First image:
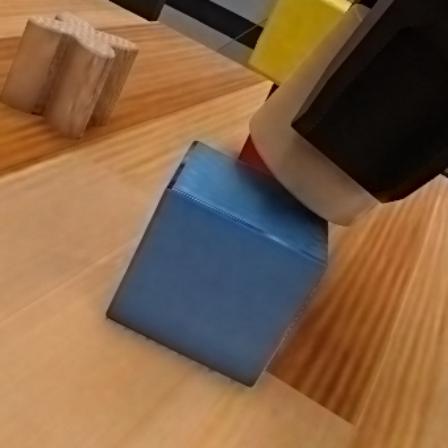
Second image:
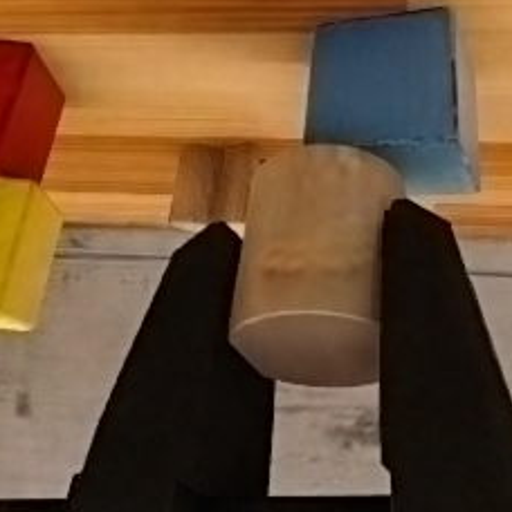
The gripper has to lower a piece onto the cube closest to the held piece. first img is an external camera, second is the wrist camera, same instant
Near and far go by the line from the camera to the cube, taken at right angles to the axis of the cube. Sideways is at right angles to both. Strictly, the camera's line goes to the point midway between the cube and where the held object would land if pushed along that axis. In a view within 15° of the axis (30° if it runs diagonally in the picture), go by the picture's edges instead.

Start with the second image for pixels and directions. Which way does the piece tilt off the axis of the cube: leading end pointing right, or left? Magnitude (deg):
left, 1 deg

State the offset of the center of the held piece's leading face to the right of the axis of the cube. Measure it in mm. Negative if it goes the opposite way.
-13

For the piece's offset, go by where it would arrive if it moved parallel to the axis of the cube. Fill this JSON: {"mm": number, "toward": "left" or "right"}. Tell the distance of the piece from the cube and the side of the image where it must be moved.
{"mm": 13, "toward": "right"}

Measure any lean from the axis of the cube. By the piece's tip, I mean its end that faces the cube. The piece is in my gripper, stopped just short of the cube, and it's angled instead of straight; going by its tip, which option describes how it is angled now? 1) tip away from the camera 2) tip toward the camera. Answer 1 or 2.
1

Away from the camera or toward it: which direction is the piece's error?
Toward the camera.

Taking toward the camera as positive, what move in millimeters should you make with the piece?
-3 mm
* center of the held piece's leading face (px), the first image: (304,169)
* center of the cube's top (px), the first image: (256,195)
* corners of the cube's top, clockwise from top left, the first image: (193,137), (331,204), (330,266), (165,185)
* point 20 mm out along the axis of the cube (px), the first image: (305,99)
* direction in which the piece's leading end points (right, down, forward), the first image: [-0.56, 0.67, 0.49]
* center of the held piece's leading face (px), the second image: (328,189)
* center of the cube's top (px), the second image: (396,174)
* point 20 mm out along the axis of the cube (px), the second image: (396,279)
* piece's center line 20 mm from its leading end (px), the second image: (323,290)
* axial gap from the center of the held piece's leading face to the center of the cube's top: 5 mm
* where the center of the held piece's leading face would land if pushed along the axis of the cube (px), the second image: (330,165)
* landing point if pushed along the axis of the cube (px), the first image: (293,191)

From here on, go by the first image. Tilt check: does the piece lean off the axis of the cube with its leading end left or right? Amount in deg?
left, 16 deg

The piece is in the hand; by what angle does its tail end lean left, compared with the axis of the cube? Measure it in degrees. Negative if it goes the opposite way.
-16
